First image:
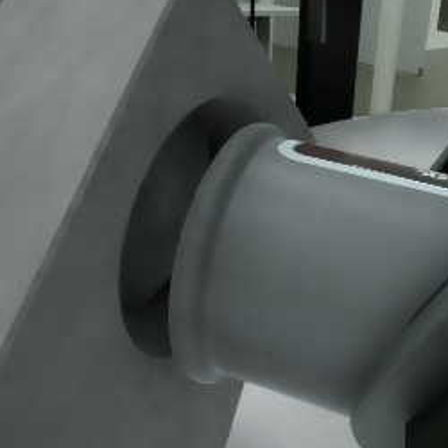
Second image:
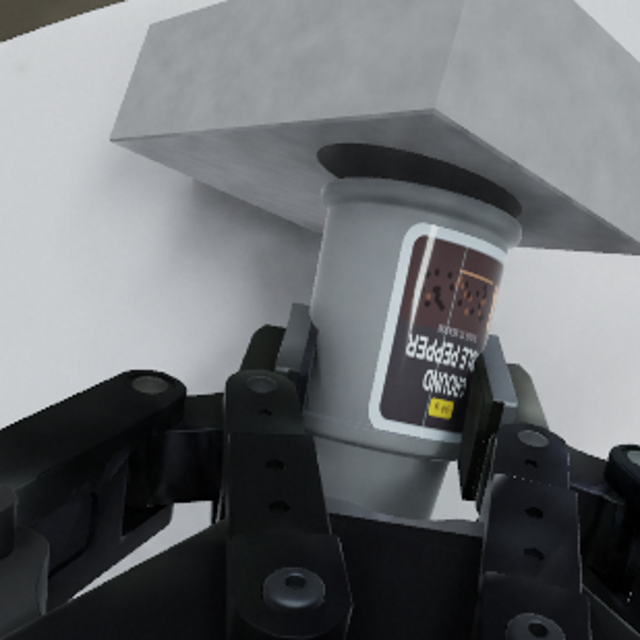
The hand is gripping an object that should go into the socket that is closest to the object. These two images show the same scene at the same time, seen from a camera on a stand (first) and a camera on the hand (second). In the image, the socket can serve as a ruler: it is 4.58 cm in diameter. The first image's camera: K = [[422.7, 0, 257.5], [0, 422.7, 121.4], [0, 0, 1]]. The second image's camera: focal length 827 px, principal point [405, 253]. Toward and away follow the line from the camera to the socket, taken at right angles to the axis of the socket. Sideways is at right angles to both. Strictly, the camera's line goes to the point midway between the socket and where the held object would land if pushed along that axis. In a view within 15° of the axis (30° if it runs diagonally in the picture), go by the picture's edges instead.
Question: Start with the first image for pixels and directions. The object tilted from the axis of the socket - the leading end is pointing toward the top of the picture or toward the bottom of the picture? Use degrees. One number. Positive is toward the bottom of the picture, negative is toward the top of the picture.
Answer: +0.9
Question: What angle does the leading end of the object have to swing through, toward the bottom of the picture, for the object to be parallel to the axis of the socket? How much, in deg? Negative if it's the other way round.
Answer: -0.9
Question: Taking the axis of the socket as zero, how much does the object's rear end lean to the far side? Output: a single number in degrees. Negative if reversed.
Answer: +3.2
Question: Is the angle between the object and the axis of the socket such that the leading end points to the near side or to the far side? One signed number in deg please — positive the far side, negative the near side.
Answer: -3.2
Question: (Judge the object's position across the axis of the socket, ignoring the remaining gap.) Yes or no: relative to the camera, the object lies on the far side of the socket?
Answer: Yes
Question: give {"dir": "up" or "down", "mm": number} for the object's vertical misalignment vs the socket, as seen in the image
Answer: {"dir": "down", "mm": 2.1}
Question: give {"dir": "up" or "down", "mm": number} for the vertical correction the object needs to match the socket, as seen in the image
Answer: {"dir": "up", "mm": 2.1}
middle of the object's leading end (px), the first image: [235, 241]
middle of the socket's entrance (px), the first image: [213, 221]
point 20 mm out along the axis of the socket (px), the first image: [318, 254]
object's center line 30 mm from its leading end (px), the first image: [405, 292]
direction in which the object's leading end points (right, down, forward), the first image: [-0.91, -0.16, 0.38]
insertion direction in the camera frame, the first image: [-0.89, -0.16, 0.43]
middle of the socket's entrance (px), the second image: [418, 185]
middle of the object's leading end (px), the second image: [422, 207]
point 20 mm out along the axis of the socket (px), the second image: [393, 274]
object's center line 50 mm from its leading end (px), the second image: [372, 434]
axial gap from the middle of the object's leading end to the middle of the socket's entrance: 0.33 cm
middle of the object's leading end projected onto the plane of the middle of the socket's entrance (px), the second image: [426, 193]
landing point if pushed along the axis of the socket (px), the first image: [220, 236]
